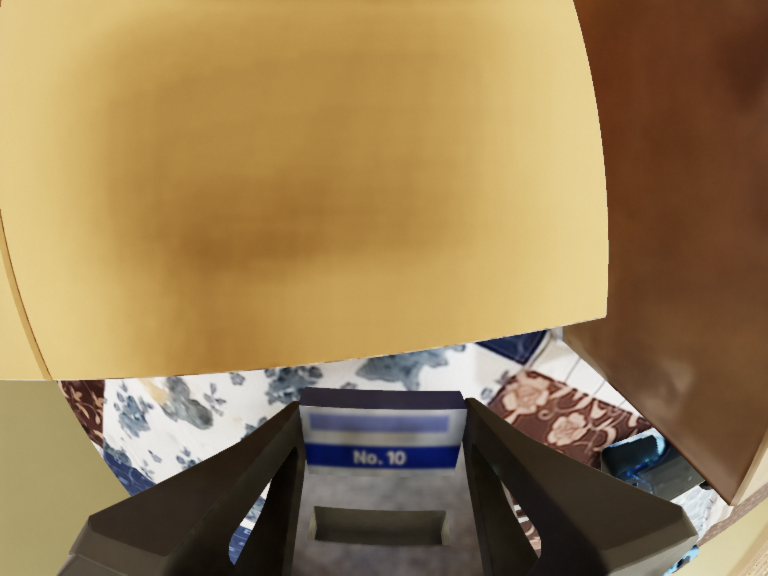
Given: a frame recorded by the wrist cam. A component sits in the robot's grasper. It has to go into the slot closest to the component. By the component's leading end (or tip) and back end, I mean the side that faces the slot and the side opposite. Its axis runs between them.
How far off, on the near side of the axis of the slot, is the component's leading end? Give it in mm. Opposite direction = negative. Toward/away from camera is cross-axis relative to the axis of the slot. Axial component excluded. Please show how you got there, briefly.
Leading end at [381, 465], slot at [379, 527]
Gap along the axis ≈ 33.3 mm
Pushed straight in, it lands at [378, 520]
Its miss has a component of 6.9 px to the far side
Scale that way ≈ 1.91 px/mm
Offset = 6.9 / 1.91 = 3.6 mm
Answer: -3.6
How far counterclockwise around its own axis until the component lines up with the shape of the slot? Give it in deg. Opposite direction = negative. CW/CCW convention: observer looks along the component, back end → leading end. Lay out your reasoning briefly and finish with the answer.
Across its leading end, its midline runs from [311, 463] to [450, 464]
Matched to the slot, that would run from [311, 461] to [451, 465]
So it's rolled about 2° counterclockwise
Answer: -2
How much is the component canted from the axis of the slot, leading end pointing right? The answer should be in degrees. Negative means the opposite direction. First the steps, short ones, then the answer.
Leading end at [381, 465]
20 mm back along its center line: [383, 418]
If it were straight, that would be at [383, 422]
The difference has a component of 0.7 px left
At about 3.15 px/mm, that's 0.7 / 3.15 = 0.2 mm
Its back end leans asin(0.2 / 20) = 1° that way, so its leading end points right
Answer: 1
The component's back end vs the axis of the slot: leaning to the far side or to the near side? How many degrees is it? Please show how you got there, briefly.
Leading end at [381, 465]
20 mm back along its center line: [383, 418]
If it were straight, that would be at [383, 422]
The difference has a component of 3.6 px to the far side
At about 1.91 px/mm, that's 3.6 / 1.91 = 1.9 mm
Its back end leans asin(1.9 / 20) = 5° that way, so its leading end points to the near side
Answer: Far side, 5°
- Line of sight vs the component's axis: 50°
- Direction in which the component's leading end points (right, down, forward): [-0.03, 0.98, 0.21]
